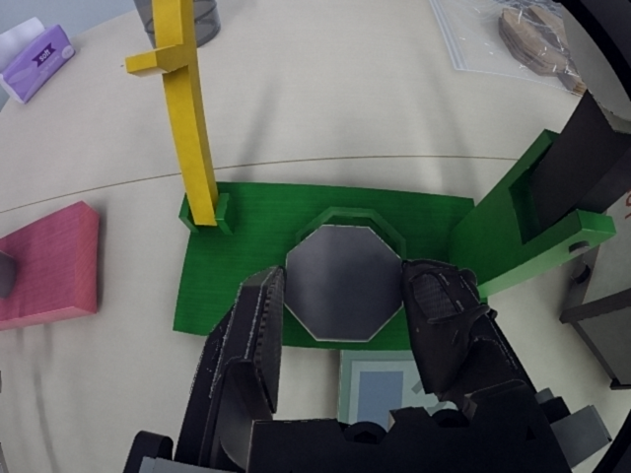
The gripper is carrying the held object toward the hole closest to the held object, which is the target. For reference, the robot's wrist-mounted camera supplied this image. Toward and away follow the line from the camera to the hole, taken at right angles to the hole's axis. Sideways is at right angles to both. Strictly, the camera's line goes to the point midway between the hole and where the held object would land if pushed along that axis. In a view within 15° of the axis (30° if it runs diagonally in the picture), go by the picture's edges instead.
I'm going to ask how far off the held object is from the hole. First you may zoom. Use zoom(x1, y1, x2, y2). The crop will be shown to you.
zoom(230, 180, 480, 430)
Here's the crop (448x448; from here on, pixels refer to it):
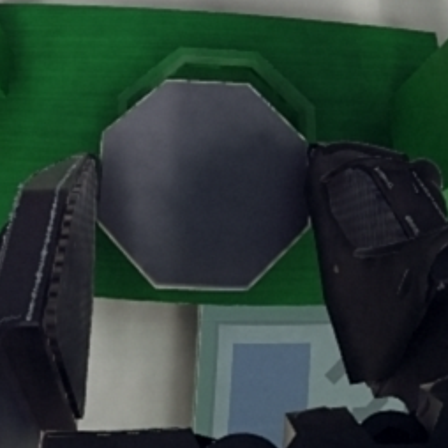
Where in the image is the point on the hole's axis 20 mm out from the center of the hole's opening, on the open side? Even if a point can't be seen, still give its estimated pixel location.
(227, 113)
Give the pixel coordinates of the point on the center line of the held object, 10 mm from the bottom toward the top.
(205, 181)
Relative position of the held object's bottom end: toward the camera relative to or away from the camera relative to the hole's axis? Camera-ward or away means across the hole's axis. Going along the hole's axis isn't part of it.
toward
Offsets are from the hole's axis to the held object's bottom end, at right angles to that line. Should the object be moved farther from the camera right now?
Yes
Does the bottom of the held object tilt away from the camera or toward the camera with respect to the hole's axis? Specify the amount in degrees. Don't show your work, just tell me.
0.1° away
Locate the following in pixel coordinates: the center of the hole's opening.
(217, 140)
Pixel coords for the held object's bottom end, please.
(201, 191)
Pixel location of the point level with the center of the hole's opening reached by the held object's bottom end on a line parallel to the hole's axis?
(196, 203)
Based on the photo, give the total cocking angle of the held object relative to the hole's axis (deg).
0.2
